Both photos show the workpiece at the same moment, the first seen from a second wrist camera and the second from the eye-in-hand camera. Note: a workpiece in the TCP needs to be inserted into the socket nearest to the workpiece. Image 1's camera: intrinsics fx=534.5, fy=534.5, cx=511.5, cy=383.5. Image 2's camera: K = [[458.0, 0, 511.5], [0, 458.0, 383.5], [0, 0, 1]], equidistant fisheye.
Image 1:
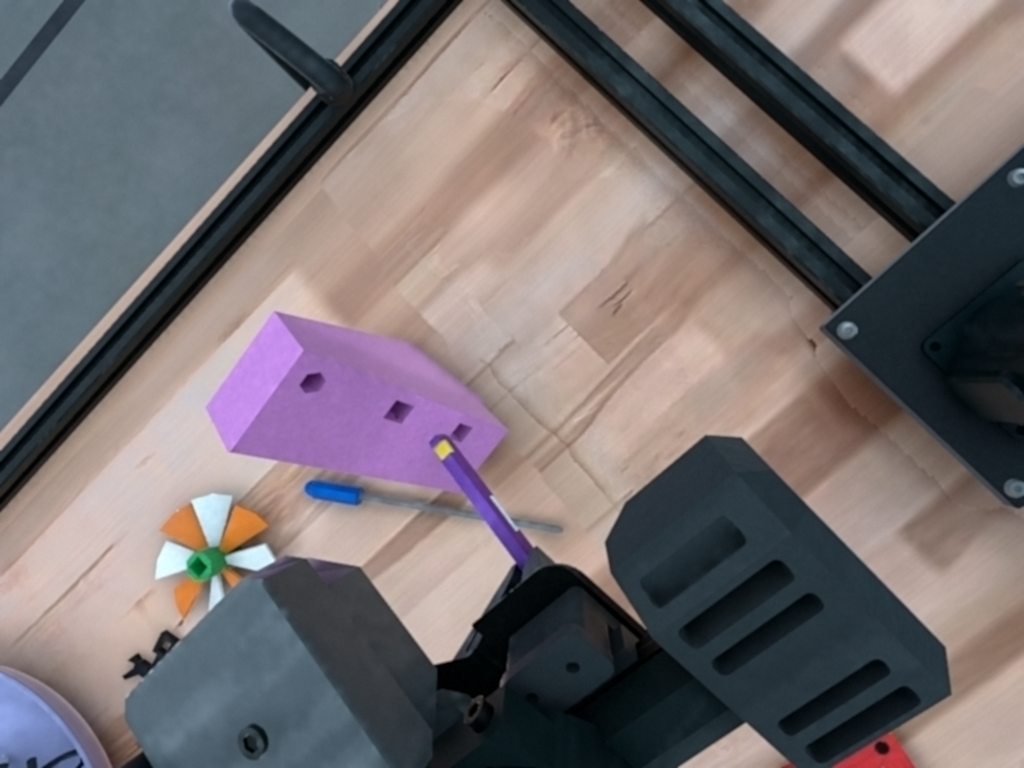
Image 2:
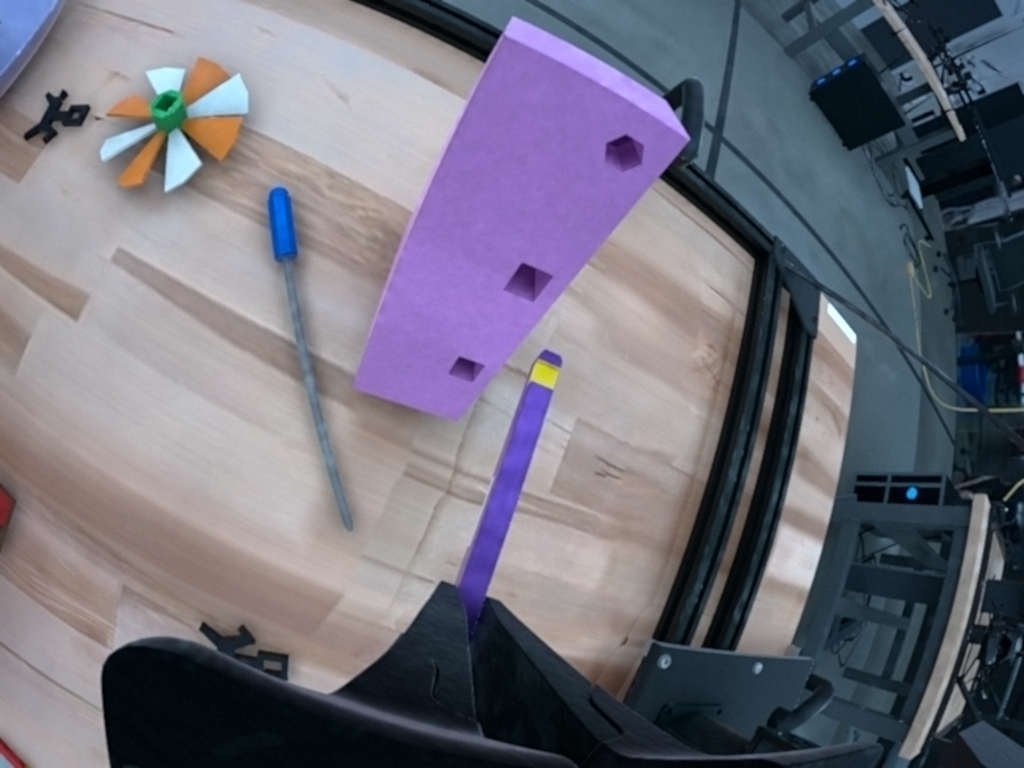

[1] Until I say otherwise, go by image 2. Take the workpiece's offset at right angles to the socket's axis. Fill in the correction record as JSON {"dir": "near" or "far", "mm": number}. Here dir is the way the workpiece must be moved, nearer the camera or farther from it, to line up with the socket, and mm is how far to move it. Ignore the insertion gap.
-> {"dir": "near", "mm": 1}
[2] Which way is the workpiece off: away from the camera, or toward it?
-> away
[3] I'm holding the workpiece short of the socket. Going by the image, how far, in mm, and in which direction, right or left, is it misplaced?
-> 6 mm, right
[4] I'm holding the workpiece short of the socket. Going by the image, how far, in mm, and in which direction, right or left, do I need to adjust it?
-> 6 mm, left
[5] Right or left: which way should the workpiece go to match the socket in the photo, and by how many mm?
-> Left, 6 mm
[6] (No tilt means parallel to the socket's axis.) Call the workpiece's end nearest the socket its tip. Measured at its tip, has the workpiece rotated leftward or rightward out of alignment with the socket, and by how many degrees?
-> Rightward, 15°
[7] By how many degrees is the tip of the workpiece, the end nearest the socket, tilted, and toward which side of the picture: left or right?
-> 15° to the right
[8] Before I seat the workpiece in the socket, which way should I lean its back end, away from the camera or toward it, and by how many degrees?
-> Toward the camera, by 9 degrees.
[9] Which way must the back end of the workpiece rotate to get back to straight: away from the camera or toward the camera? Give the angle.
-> Toward the camera, 9°
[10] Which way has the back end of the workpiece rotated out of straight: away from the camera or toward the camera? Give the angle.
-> Away from the camera, 9°
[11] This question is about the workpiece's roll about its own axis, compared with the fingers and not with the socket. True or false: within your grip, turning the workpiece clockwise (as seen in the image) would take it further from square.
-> False
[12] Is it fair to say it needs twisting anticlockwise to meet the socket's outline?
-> No
